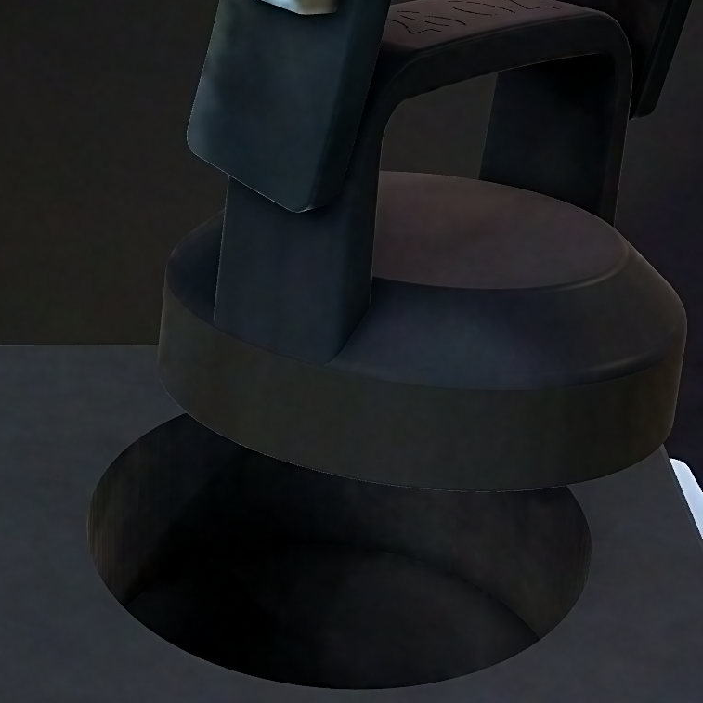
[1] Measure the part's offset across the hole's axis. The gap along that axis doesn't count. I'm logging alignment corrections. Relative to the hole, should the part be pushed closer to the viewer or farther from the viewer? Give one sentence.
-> It should be pushed farther from the viewer.

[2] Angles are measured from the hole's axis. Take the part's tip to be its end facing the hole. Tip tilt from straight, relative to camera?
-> 11° toward the camera.

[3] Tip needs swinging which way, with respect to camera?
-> Away from the camera.

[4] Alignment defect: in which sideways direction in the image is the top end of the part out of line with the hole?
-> Right

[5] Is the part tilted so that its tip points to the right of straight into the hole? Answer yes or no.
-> no

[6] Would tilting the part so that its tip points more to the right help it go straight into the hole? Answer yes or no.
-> yes

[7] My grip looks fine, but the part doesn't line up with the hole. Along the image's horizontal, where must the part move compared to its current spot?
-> To the left of it.

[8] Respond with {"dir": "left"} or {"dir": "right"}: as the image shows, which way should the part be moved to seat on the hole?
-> {"dir": "left"}
